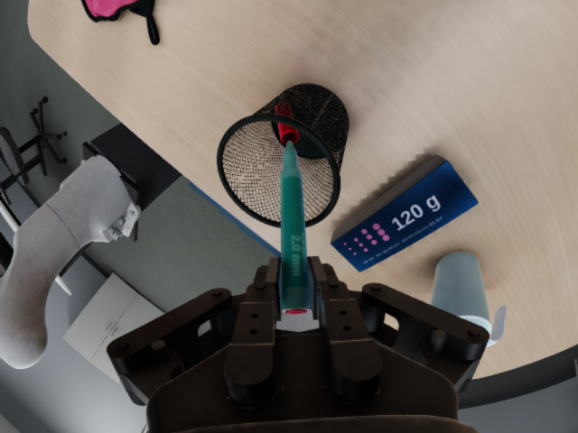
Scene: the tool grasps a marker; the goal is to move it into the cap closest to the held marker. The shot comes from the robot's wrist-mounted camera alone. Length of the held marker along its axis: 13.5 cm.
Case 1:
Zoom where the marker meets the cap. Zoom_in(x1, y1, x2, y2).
zoom_in(230, 90, 330, 190)
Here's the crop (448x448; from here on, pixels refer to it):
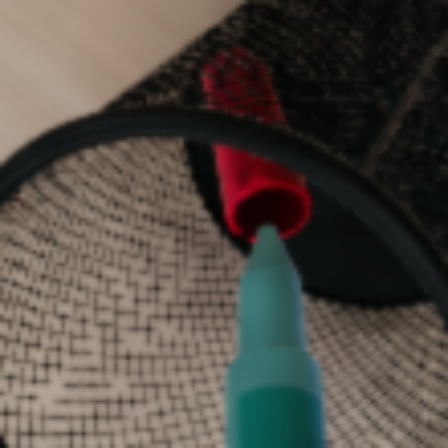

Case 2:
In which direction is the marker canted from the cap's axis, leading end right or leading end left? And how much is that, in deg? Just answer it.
Right, 8°

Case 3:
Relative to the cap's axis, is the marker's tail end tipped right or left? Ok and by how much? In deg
Left, 8°

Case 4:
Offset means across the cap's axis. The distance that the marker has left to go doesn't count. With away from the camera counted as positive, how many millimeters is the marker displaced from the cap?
-4.3 mm

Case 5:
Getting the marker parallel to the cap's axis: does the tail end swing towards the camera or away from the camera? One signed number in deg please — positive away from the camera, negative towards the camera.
5

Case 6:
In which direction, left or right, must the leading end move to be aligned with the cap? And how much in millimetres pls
Right, 1.1 mm
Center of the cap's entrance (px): (269, 213)
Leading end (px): (267, 229)
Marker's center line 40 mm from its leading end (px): (274, 397)
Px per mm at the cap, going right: 5.3
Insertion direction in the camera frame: [-0.17, -0.88, 0.44]
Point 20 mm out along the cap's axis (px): (288, 291)
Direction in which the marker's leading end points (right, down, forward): [-0.03, -0.86, 0.50]
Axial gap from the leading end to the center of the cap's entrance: 7.8 mm
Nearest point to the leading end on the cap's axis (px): (277, 242)
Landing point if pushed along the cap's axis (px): (260, 199)
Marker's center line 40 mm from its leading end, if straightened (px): (309, 404)
